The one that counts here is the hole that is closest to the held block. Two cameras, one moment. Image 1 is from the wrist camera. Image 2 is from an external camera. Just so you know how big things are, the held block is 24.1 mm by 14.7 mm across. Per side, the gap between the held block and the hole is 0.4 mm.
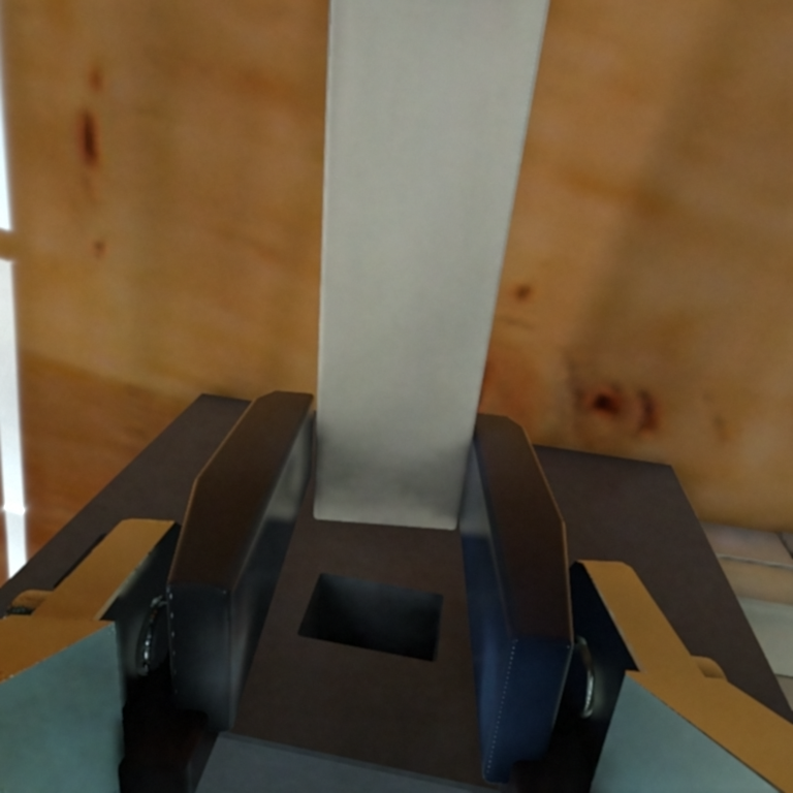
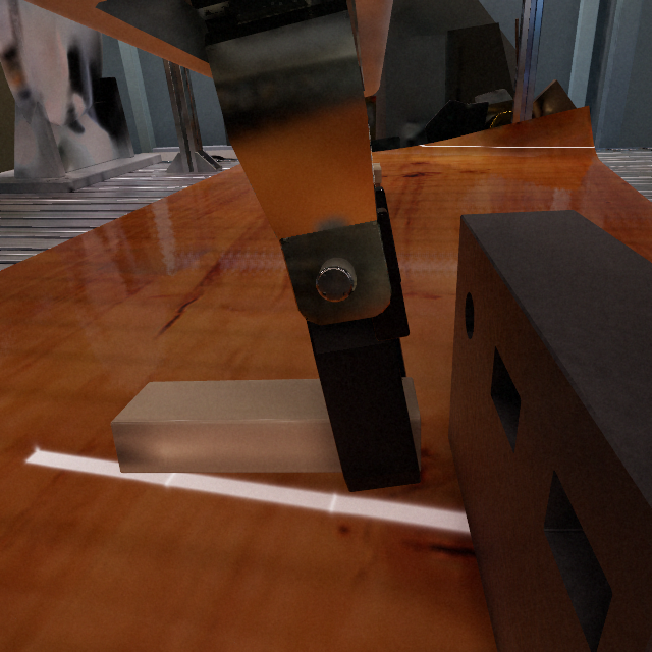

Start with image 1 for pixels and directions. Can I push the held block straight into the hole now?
Not yet. Roll the held block 8° clockwise, as seen from its back end. Move the held block 7 mm towards the camera. Then slide it straight in.
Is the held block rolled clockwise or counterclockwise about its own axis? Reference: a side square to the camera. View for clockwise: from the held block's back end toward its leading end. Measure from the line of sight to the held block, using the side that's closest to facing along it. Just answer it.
counterclockwise
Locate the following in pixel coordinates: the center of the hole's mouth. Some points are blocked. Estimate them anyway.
(374,614)
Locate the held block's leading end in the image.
(386,499)
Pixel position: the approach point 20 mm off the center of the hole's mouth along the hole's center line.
(381,530)
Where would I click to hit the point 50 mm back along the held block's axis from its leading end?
(415,209)
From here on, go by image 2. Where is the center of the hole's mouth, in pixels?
(504,396)
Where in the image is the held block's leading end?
(416,421)
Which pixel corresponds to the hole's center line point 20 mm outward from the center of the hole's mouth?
(422,397)
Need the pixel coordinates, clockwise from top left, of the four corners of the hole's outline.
(495,345), (521,399), (514,454), (490,394)
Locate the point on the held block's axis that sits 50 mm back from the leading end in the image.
(225,423)
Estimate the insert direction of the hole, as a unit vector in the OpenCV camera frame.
[1.00, -0.03, -0.08]
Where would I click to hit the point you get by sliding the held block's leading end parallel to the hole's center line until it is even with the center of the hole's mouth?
(502,420)
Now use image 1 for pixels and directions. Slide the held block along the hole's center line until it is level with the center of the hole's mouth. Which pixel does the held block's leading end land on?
(377,586)
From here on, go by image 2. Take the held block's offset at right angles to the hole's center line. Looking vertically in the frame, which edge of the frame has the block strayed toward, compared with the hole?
The bottom edge
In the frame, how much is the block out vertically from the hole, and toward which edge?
6 mm, toward the bottom edge
